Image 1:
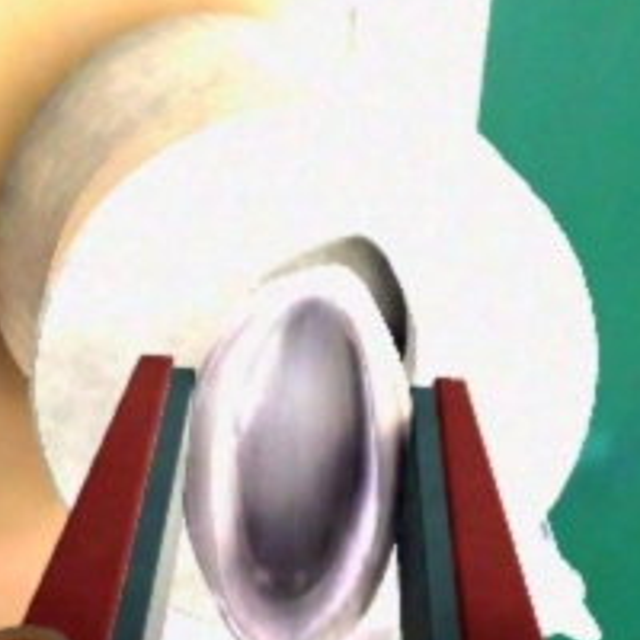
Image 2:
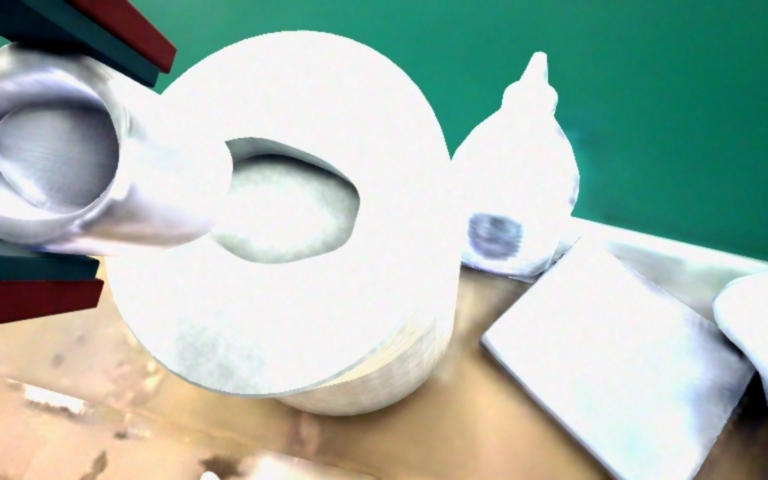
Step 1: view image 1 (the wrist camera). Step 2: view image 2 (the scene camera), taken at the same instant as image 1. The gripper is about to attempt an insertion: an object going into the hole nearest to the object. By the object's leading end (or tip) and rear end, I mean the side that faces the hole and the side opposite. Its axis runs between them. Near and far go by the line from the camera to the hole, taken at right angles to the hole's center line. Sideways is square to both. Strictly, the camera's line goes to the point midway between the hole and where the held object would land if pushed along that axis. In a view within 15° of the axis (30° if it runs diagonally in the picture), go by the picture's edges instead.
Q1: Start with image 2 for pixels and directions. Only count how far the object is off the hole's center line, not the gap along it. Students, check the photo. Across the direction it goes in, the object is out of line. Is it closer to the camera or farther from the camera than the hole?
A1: Farther
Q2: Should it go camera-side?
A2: Yes.
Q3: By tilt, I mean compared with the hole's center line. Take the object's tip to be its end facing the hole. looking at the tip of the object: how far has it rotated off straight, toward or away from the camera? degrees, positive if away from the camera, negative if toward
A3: -5°
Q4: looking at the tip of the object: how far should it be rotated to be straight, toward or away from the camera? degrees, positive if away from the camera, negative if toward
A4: +5°
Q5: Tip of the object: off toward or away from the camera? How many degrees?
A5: Toward, 5°
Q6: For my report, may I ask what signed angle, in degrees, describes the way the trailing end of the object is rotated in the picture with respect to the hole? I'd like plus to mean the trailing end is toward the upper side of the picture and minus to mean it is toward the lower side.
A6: -7°
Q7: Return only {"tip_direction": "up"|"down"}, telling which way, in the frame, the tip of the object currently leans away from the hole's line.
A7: {"tip_direction": "up"}
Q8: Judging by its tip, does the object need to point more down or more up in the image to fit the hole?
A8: down
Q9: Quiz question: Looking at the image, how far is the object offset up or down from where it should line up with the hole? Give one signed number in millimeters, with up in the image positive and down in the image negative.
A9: -8 mm
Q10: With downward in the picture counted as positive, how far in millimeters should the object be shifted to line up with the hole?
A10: -8 mm
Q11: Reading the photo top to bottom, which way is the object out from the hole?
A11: Toward the bottom
